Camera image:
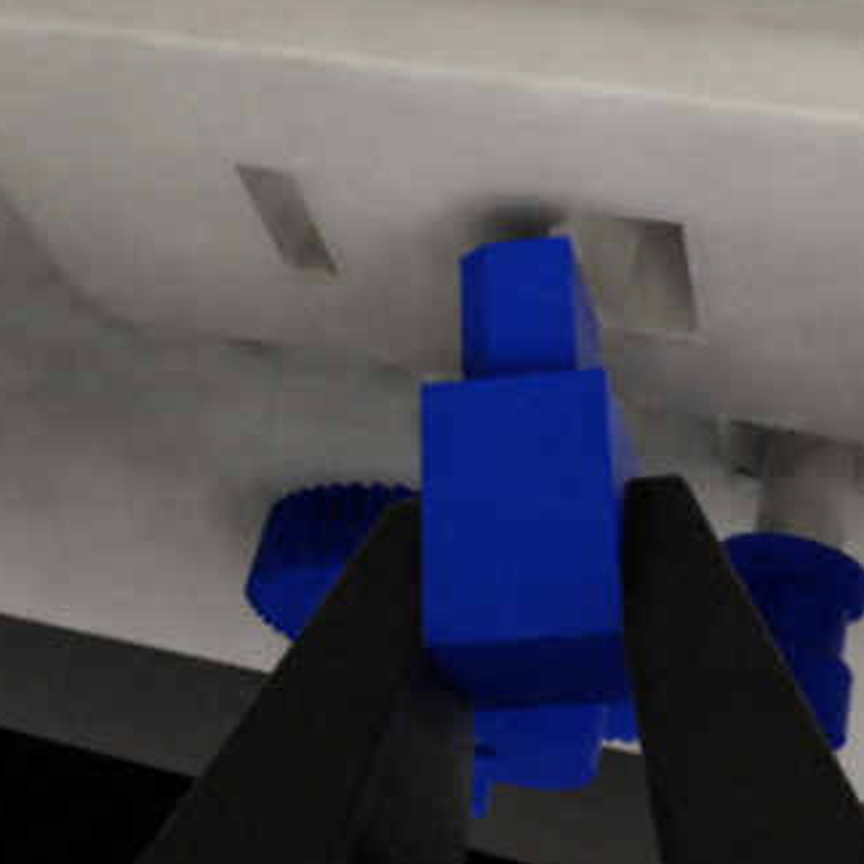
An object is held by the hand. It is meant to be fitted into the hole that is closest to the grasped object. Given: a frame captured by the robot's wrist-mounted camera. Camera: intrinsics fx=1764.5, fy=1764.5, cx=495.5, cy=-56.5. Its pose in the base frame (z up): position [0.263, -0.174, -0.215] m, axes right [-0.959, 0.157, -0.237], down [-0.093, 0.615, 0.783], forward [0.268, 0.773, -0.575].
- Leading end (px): [530, 287]
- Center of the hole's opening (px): [623, 277]
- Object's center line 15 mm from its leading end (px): [539, 497]
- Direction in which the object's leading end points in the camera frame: [-0.03, -0.83, 0.56]
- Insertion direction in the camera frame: [0.24, -0.78, 0.58]
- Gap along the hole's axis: 4.6 mm
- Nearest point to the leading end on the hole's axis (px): [611, 333]
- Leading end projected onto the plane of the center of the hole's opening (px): [544, 231]
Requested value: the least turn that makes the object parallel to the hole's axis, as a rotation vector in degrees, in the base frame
[5, 15, 0]
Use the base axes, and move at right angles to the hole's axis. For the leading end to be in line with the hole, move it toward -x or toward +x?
-x
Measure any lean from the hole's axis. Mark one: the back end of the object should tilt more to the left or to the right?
left
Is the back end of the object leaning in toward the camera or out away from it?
away
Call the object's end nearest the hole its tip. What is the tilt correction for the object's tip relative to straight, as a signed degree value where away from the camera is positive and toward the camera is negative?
+2°
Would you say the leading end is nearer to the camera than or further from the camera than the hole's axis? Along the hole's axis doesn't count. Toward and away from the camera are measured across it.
Nearer
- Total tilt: 16°
